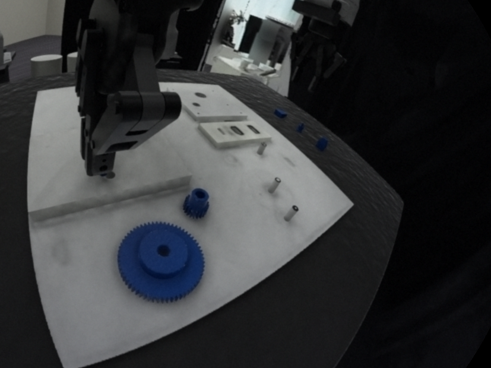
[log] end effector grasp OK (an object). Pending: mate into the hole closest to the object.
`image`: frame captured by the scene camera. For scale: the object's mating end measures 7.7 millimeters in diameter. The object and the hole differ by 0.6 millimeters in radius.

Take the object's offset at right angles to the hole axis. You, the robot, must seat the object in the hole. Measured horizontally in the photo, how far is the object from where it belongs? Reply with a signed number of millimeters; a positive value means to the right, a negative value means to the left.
-5.8 mm
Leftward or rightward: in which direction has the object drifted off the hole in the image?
Leftward
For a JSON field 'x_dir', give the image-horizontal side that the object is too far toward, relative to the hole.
left
